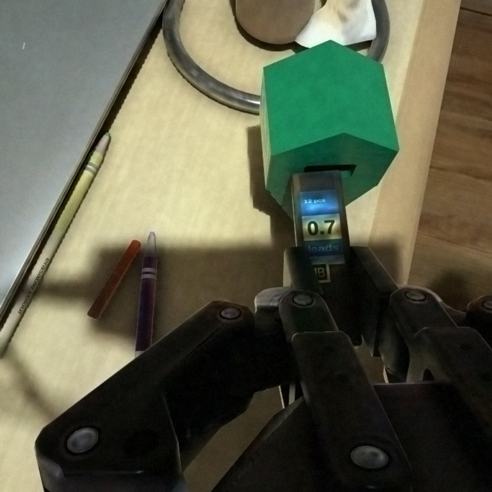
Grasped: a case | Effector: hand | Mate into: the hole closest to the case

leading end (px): (315, 175)
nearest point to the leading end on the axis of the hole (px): (328, 173)
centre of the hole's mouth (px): (328, 171)
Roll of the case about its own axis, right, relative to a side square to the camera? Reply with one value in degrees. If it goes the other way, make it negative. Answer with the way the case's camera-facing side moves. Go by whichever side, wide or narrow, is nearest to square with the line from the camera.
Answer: 5.8
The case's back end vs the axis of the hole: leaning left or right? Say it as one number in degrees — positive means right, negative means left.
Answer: -1.0
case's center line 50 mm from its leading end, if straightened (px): (330, 303)
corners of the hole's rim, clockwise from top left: (305, 165), (357, 164), (350, 177), (301, 179)
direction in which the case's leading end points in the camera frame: [-0.04, -0.94, 0.34]
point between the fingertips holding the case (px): (324, 269)
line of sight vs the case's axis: 62.6°
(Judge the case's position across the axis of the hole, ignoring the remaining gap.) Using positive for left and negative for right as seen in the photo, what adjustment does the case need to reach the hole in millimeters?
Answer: -5 mm
